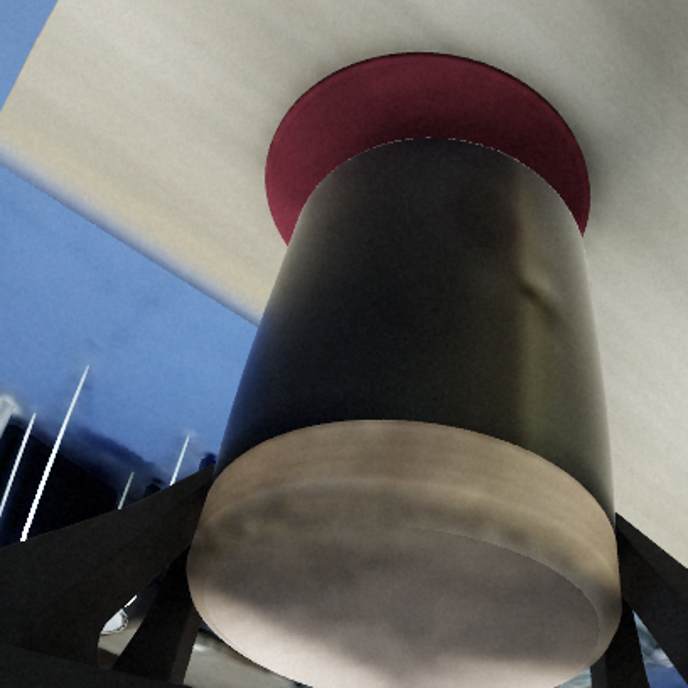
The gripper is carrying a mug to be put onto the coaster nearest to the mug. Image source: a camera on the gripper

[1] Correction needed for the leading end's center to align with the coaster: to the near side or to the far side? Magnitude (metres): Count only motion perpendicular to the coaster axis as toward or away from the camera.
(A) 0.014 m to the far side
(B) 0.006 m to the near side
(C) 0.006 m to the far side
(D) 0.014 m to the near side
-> B
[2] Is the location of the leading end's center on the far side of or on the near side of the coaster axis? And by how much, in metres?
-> far side, 0.006 m
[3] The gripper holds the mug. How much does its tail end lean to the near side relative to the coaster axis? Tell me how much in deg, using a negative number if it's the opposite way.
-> +5
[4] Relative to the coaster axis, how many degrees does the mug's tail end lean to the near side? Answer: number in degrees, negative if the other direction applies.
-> +5
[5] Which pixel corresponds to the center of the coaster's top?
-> (427, 203)
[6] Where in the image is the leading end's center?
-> (438, 269)
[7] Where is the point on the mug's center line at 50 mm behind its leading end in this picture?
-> (424, 407)
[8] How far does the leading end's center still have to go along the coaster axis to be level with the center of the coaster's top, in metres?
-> 0.022 m
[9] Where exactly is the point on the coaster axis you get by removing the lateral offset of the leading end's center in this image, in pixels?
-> (420, 251)
